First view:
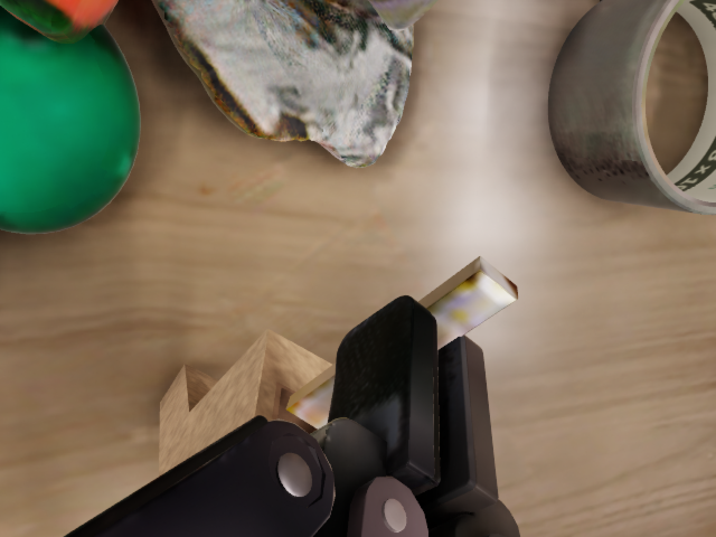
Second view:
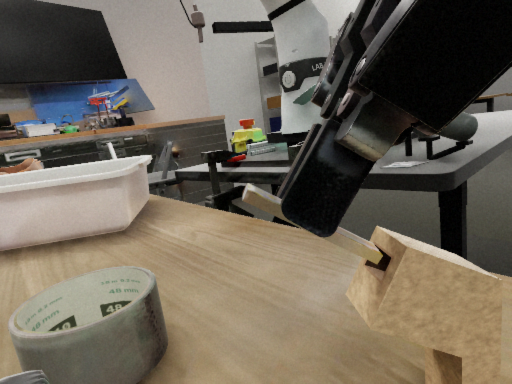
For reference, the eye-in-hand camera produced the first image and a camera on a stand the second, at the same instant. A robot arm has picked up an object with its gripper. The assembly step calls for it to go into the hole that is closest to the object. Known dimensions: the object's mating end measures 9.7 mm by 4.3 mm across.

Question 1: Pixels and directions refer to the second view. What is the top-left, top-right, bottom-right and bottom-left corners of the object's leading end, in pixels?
(375, 244), (383, 255), (377, 264), (369, 252)

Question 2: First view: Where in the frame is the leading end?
(303, 414)

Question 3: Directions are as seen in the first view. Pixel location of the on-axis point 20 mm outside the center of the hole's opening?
(358, 368)

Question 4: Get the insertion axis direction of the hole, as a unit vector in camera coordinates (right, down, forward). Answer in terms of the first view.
[-0.62, 0.64, 0.45]

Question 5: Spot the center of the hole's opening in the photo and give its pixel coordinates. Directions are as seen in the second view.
(377, 261)

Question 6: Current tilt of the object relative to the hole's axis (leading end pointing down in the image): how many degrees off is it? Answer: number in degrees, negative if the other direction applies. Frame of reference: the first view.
-5.0

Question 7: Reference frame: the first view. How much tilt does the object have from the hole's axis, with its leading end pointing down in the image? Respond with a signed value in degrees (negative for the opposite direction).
-5.0

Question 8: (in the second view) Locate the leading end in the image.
(376, 253)

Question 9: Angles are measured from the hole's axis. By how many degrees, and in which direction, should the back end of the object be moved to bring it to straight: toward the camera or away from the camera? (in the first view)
3.3°, away from the camera

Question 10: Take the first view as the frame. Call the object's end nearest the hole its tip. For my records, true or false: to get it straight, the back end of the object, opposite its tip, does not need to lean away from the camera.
False

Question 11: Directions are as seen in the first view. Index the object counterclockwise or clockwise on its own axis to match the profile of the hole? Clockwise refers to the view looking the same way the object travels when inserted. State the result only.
counterclockwise

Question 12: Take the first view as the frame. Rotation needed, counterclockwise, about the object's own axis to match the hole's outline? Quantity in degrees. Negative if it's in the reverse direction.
8.7

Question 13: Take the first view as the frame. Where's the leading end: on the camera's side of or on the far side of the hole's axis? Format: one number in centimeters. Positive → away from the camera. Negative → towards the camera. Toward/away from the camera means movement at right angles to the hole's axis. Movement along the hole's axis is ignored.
-0.46

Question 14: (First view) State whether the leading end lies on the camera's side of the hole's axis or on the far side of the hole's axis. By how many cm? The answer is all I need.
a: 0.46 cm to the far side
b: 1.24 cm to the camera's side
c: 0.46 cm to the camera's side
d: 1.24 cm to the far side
c

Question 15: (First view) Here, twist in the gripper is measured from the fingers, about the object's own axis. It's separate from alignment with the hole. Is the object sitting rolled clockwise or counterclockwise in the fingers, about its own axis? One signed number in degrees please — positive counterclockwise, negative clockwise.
-7.6

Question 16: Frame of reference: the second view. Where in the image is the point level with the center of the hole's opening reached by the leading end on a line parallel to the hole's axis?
(384, 256)

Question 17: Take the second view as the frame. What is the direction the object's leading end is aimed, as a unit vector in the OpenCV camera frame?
[0.90, 0.43, 0.12]

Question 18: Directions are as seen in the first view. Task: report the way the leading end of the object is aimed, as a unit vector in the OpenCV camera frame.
[-0.65, 0.56, 0.51]

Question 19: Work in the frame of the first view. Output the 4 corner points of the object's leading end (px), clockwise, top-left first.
(290, 396), (321, 418), (317, 432), (285, 410)

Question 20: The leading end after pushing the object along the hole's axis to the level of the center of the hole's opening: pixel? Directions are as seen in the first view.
(294, 422)

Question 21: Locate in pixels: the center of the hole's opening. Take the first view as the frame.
(306, 416)

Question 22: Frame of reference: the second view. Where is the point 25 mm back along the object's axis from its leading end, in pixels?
(320, 227)

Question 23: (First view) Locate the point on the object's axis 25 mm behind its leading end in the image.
(377, 361)
